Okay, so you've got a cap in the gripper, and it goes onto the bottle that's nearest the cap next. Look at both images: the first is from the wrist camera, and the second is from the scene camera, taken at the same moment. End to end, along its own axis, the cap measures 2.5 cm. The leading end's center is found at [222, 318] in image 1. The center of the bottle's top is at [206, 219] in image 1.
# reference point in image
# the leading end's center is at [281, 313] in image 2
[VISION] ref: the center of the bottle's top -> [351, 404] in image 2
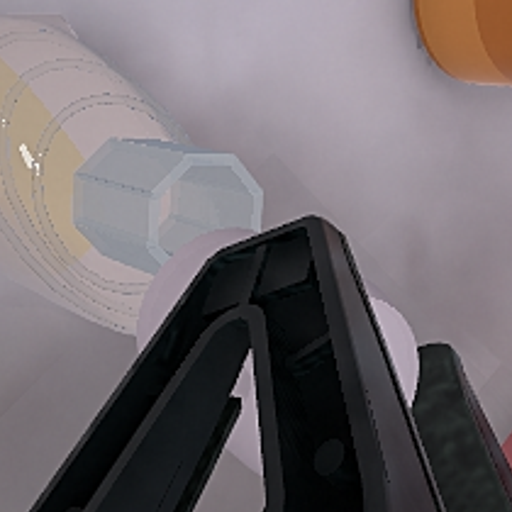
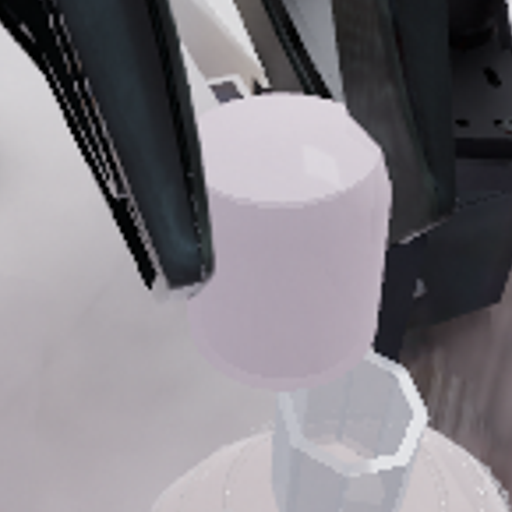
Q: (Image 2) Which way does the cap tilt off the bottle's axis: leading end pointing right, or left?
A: right
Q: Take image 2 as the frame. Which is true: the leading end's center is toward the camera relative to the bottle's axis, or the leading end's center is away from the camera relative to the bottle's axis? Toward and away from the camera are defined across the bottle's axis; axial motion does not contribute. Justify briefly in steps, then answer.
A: Image 2: leading end at [281, 313], bottle at [351, 404]
Image 1: leading end at [222, 318], bottle at [206, 219]
Let g be the gap along the axis, d the offset away from image 2's camera, and s the offset to the right in image 2
s ≈ -8.9 mm
In image 2 it looks 7.6 mm out along the axis: 0.55 g + 0.83 d + 0.08 s = 7.6
In image 1 it looks 4.8 mm out along the axis: 0.55 g - 0.67 d - 0.5 s = 4.8
Solving: g = 7.1 mm, d = 5.3 mm
Final answer: away
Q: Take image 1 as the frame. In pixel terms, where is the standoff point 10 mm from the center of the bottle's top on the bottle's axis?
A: [254, 232]
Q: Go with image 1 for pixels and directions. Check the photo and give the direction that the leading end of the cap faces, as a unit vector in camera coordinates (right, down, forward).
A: [-0.58, -0.20, 0.79]
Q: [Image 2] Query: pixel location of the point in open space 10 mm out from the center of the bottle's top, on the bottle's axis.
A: [361, 348]
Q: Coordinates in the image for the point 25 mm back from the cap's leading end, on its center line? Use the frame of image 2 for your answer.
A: [279, 123]
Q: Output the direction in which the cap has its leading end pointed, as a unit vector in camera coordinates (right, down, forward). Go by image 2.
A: [0.05, 0.84, 0.53]
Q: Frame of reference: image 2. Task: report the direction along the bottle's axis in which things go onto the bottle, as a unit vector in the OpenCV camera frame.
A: [0.00, 0.80, 0.60]
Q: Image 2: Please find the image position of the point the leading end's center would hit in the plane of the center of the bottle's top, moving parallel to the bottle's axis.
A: [279, 351]
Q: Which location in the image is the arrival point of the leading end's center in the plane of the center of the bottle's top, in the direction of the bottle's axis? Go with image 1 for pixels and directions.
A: [190, 304]
